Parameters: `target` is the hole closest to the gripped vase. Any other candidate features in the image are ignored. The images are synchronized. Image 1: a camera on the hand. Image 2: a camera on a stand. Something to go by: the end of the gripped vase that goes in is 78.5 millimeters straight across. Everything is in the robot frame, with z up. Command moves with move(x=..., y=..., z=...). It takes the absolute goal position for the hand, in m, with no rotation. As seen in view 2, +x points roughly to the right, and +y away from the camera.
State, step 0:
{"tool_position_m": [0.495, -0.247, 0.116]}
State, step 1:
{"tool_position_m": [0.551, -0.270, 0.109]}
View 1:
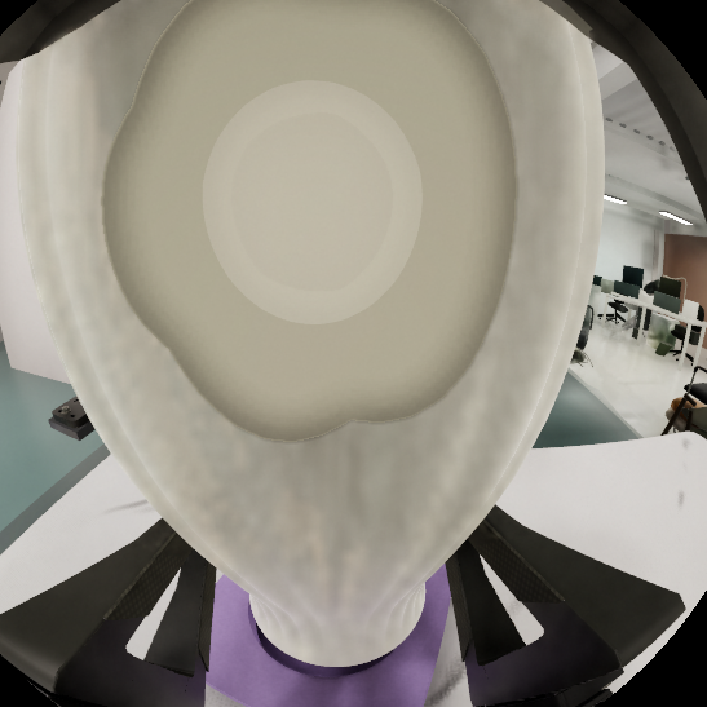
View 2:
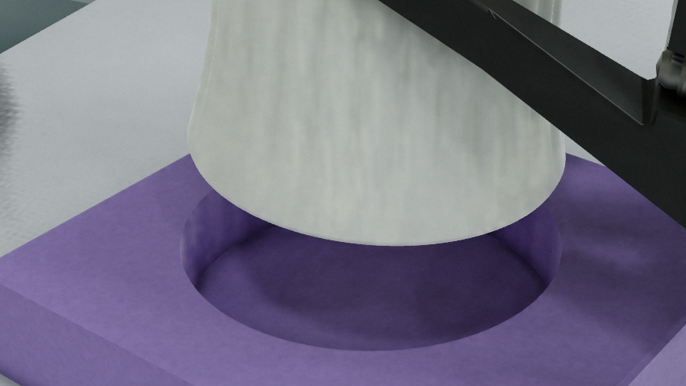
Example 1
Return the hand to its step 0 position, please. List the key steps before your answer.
Now at [0.551, -0.270, 0.109]
Move by [-0.056, 0.023, 0.007]
x: 0.551 - 0.056 = 0.495
y: -0.270 + 0.023 = -0.247
z: 0.109 + 0.007 = 0.116
Answer: move(x=0.495, y=-0.247, z=0.116)
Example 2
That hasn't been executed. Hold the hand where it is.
move(x=0.551, y=-0.270, z=0.109)
